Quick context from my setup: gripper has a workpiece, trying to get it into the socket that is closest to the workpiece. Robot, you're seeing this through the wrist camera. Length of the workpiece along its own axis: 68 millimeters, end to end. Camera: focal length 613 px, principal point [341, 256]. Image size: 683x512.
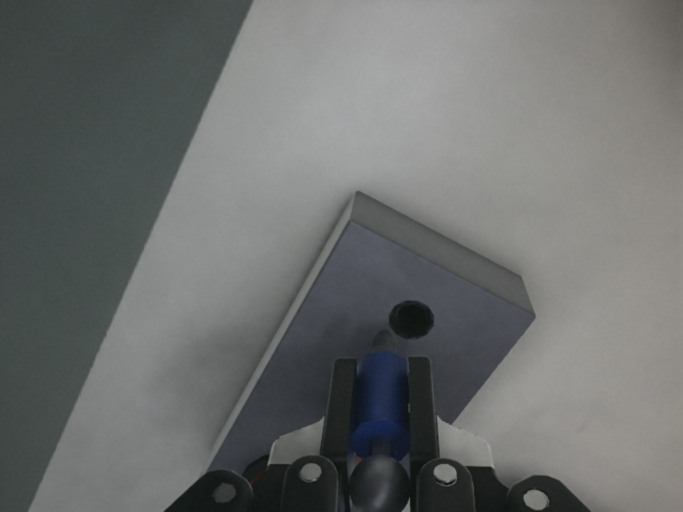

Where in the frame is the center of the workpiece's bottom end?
[384, 335]
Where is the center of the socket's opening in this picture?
[411, 320]
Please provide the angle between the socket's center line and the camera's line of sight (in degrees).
31°
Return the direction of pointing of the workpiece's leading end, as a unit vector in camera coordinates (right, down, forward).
[0.08, -0.50, 0.86]
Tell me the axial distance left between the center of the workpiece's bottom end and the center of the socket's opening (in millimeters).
7.6 mm
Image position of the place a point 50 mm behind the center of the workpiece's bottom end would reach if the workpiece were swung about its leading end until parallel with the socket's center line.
[377, 440]
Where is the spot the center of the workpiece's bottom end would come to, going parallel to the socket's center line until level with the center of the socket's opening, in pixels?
[385, 323]
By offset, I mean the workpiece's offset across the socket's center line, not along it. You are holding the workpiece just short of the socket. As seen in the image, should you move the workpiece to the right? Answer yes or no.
Yes
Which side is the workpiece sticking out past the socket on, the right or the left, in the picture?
left
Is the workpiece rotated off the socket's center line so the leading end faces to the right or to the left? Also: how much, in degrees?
Left, 1°
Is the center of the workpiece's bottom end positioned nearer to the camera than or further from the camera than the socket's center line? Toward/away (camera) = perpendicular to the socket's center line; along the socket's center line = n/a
Further
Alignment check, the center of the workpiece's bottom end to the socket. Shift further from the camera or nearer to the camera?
Nearer
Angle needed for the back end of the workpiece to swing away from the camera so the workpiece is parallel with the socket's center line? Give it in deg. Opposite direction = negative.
-5
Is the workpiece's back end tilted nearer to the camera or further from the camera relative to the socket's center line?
Further
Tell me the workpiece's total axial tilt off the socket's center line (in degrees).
6°
